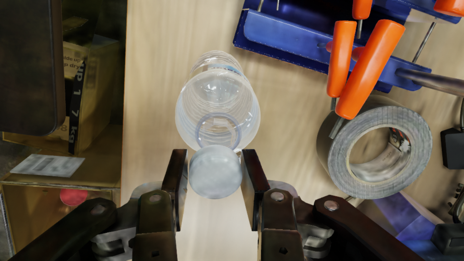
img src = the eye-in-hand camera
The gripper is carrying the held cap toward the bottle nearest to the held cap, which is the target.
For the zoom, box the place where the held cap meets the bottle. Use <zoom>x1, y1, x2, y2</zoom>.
<zoom>160, 90, 260, 190</zoom>
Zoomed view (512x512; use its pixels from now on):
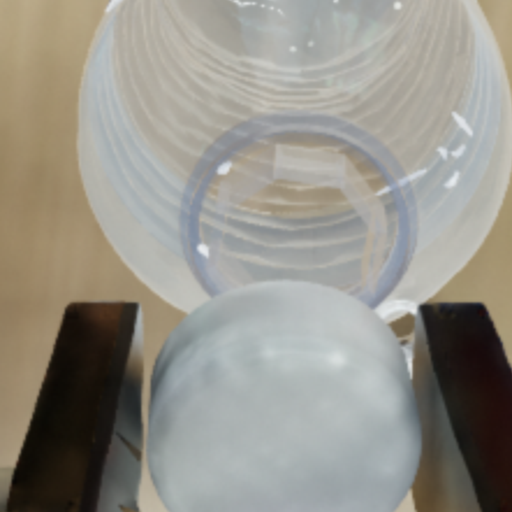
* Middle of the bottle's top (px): [295, 253]
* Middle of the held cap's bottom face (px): [281, 392]
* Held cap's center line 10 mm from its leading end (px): [283, 457]
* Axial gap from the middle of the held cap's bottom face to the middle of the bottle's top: 29 mm
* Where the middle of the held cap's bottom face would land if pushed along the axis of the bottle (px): [285, 271]
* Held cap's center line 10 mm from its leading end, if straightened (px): [279, 445]
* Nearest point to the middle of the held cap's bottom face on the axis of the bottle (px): [292, 372]

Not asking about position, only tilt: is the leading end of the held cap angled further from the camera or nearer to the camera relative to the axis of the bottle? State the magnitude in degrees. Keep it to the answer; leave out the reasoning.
Nearer, 8°

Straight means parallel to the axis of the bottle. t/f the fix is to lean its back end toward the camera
true

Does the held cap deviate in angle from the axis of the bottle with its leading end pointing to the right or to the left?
Left

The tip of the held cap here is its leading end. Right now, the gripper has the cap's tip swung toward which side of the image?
Left

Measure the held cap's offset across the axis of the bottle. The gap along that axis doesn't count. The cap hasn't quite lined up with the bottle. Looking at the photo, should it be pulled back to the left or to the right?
It should be pulled back to the right.

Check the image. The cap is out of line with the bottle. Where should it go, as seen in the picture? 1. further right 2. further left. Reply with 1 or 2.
1

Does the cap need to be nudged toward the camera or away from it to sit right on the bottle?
Toward it
